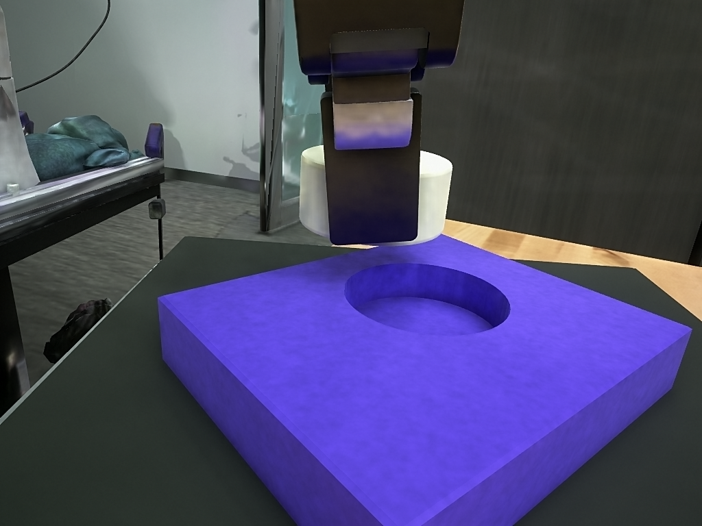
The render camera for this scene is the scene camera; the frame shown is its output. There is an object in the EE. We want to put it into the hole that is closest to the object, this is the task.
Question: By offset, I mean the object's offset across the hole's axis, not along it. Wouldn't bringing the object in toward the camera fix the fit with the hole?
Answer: Yes

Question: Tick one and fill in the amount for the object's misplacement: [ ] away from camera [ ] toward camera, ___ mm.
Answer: Away from camera, 17.5 mm

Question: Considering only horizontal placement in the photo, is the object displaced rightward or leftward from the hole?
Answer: It's displaced leftward.

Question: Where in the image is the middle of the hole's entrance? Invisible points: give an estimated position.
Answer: (425, 294)

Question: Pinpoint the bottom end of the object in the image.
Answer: (371, 222)

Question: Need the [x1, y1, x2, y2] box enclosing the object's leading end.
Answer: [299, 202, 443, 247]

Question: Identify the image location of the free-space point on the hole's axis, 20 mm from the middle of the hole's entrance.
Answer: (434, 226)

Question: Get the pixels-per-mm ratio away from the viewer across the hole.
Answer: 1.5

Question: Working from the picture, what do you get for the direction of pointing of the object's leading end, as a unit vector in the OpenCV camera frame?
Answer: [-0.07, 0.92, 0.38]

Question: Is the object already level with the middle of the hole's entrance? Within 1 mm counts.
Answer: no

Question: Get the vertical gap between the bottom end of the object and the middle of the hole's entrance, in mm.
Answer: 14.0 mm

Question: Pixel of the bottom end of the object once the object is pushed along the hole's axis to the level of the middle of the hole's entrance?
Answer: (367, 264)
